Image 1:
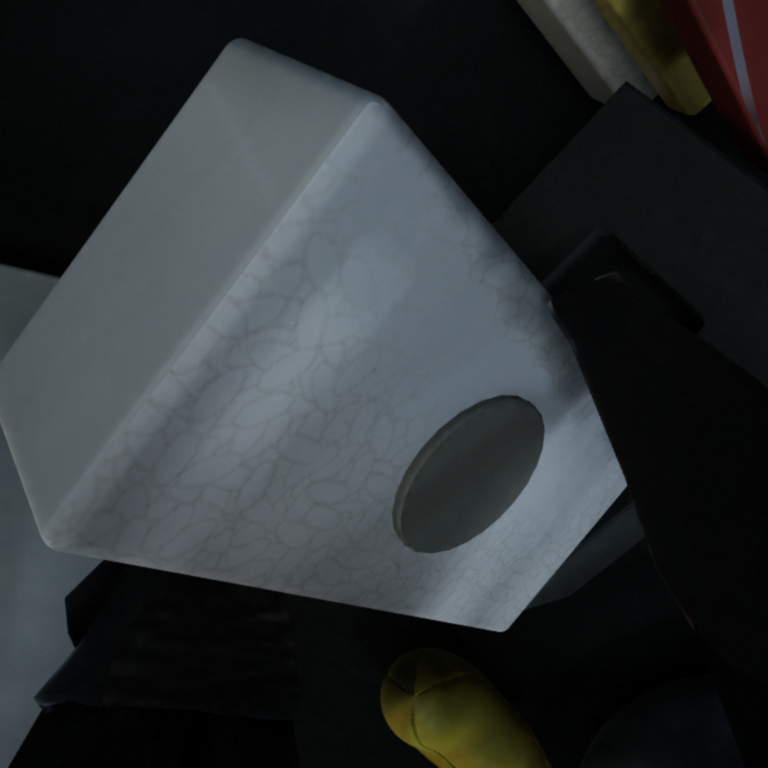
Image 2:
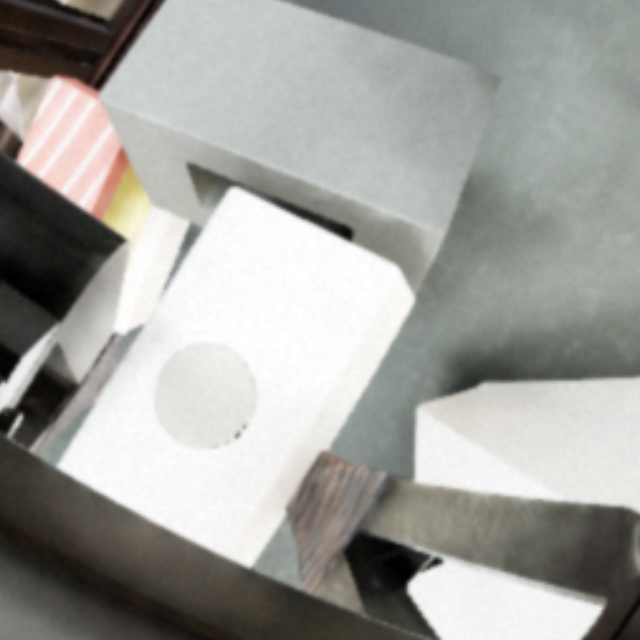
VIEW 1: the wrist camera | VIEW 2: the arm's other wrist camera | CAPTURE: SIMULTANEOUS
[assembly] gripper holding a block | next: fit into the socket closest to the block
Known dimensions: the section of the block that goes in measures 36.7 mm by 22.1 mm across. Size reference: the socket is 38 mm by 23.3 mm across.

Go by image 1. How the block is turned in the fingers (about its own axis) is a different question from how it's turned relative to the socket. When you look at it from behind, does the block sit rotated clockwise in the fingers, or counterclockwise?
counterclockwise

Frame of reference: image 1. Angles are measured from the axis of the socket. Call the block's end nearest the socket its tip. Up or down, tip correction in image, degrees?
Up 11°

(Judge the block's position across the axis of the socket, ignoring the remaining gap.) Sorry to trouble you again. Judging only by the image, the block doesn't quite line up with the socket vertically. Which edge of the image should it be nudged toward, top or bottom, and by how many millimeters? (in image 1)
Top, 21.0 mm

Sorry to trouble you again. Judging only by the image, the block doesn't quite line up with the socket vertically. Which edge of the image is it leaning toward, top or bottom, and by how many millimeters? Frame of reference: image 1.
Bottom, 21.0 mm

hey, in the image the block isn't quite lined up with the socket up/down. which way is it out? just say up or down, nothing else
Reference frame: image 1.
down

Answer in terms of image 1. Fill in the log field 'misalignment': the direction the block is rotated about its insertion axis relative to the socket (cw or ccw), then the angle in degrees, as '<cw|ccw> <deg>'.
ccw 13

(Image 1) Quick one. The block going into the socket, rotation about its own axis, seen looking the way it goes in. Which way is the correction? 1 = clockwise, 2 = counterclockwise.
1

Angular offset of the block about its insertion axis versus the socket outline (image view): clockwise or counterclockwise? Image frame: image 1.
counterclockwise

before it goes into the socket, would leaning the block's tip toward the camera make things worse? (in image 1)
yes
